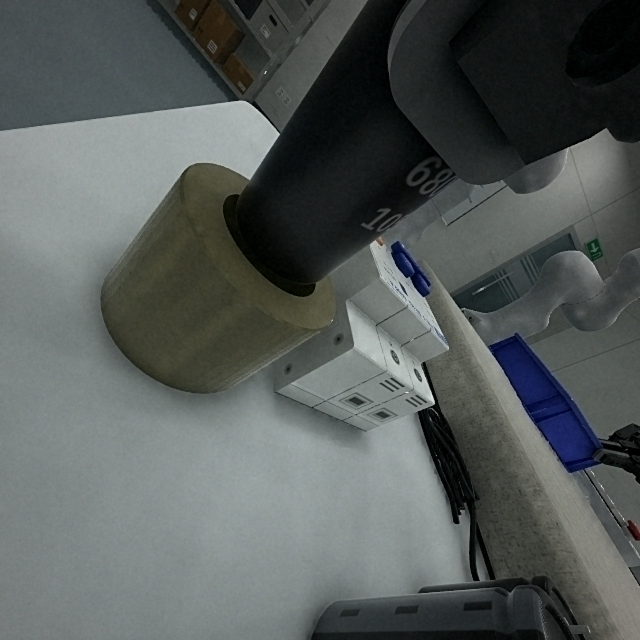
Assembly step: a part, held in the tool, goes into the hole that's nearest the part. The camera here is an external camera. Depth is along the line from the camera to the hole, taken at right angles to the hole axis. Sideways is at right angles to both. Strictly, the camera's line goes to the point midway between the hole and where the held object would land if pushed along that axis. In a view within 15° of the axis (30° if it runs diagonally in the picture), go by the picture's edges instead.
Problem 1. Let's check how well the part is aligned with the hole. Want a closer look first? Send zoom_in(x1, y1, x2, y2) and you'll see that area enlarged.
zoom_in(160, 50, 480, 370)
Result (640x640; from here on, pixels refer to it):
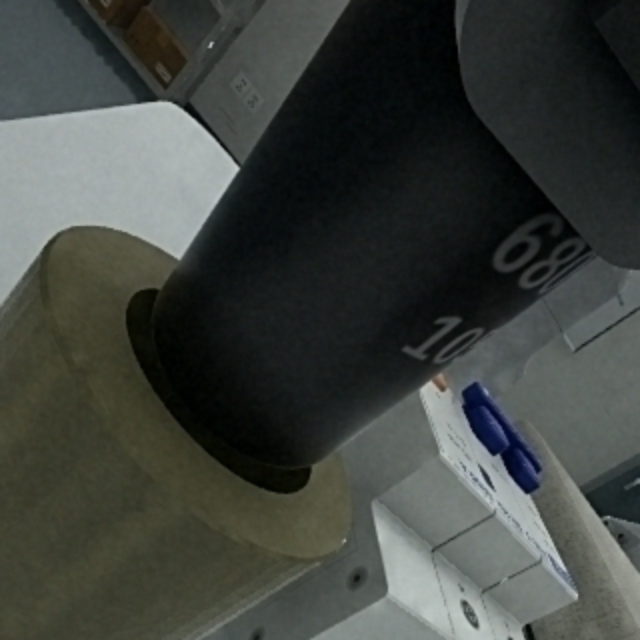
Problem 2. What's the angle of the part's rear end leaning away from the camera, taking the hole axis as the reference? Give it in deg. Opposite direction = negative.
-16
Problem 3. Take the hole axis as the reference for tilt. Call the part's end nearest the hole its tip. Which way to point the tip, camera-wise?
Toward the camera.
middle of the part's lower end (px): (253, 372)
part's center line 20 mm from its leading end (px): (352, 268)
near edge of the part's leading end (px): (195, 427)
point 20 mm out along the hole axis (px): (341, 291)
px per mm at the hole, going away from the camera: 3.0
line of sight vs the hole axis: 66 degrees
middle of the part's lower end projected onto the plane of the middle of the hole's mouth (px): (231, 392)
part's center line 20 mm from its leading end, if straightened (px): (370, 268)
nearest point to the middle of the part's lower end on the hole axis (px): (252, 371)
